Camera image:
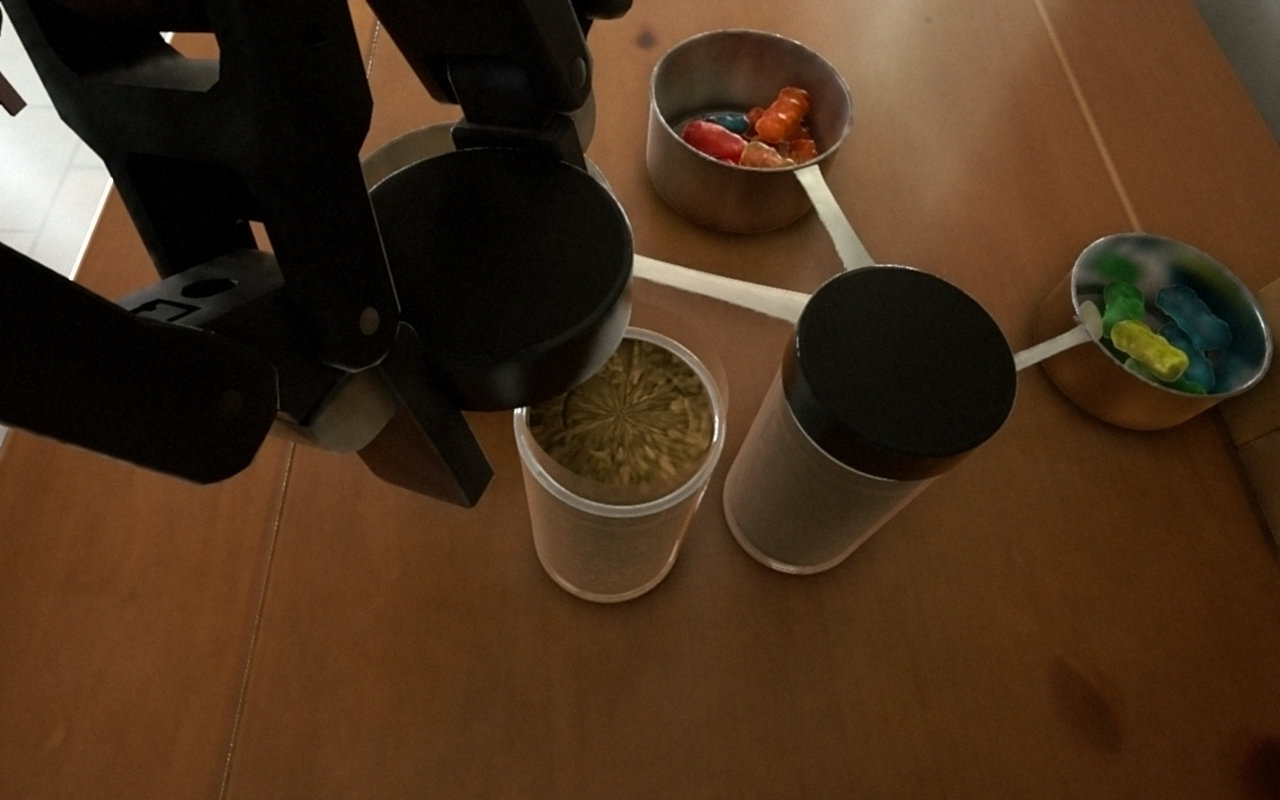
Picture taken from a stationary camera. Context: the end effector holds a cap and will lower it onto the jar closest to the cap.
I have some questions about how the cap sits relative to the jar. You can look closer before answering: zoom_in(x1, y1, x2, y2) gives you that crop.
zoom_in(220, 50, 860, 690)
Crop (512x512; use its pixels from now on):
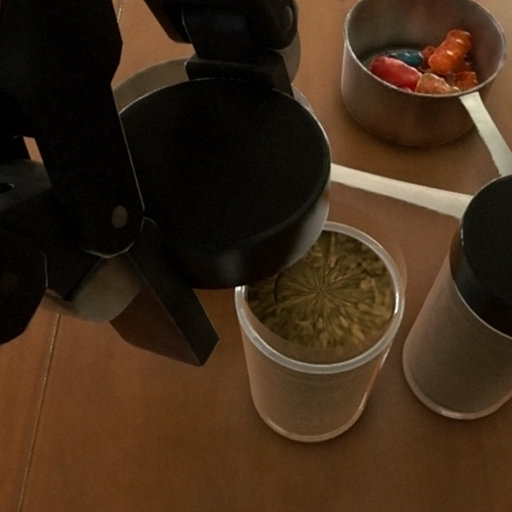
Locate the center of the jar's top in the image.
(321, 289)
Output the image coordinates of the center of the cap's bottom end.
(220, 197)
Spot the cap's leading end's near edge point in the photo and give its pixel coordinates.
(217, 290)
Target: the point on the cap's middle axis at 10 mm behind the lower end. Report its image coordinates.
(214, 163)
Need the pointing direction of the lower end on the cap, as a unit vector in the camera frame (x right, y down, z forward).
[-0.05, 0.53, 0.84]
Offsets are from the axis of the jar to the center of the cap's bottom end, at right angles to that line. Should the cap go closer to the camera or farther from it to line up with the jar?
Closer
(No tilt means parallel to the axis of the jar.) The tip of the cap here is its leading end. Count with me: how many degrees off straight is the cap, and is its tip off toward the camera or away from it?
5 degrees, toward the camera.
